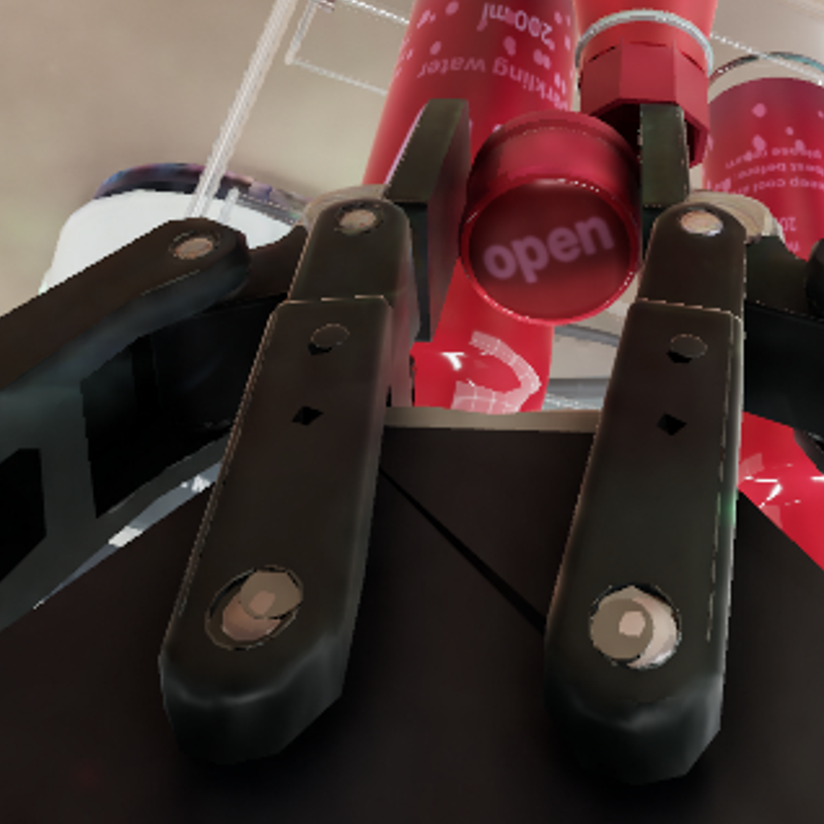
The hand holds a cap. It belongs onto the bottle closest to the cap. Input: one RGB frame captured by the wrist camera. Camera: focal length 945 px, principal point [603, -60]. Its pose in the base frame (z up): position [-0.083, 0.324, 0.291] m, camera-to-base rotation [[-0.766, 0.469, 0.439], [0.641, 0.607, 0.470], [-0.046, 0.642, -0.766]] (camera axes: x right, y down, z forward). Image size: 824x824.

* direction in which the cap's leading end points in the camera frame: [0.01, -0.30, 0.95]
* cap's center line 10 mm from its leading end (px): [552, 223]

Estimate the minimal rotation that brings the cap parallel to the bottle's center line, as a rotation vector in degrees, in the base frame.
[-16, 16, 0]

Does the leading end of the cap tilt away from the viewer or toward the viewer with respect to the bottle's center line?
away

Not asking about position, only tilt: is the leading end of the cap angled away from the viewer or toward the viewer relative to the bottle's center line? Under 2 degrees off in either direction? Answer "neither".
away
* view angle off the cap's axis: 32 degrees
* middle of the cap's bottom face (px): [556, 188]
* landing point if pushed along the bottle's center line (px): [561, 140]
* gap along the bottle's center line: 0.010 m

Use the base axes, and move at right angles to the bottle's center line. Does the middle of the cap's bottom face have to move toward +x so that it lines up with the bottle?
no
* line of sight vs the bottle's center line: 52 degrees
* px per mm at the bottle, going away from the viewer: 3.6

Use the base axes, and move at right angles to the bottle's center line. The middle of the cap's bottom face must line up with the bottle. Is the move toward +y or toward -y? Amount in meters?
0.009 m +y
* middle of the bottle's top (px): [641, 141]
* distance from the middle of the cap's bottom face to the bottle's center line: 0.014 m
